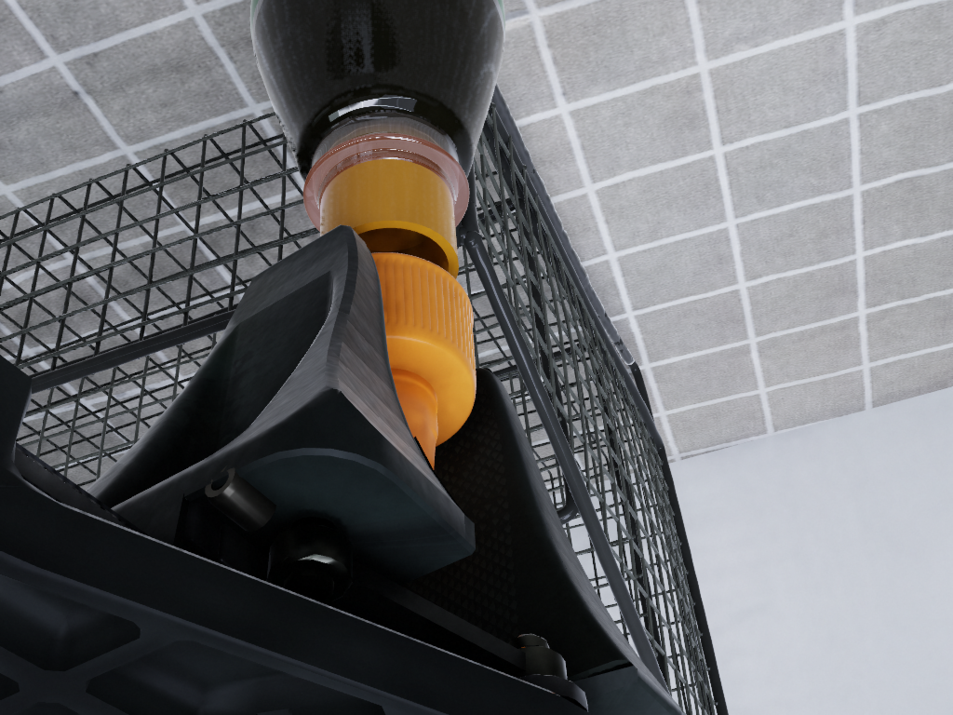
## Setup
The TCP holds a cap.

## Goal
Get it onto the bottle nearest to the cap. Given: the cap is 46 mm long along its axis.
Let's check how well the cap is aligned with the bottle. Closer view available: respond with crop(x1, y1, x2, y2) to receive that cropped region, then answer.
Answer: crop(200, 130, 520, 450)
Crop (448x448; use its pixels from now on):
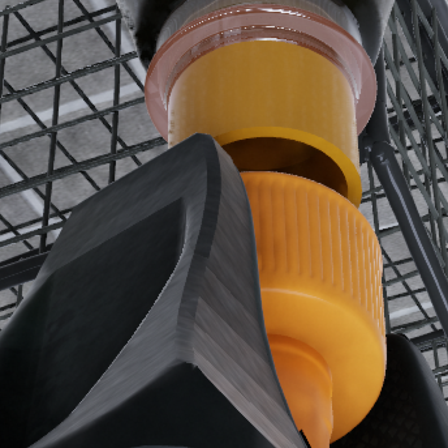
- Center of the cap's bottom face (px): (256, 269)
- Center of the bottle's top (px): (265, 196)
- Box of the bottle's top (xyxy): [167, 126, 362, 259]
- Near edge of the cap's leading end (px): (251, 168)
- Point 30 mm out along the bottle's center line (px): (274, 385)
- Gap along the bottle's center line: 10.3 mm
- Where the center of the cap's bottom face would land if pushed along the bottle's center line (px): (254, 208)

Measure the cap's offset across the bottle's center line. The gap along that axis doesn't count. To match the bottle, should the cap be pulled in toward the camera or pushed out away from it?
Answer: Pulled in

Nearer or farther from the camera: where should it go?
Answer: nearer

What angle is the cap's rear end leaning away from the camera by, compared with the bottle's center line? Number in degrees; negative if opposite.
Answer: -9

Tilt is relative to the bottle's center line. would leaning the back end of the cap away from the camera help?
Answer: yes
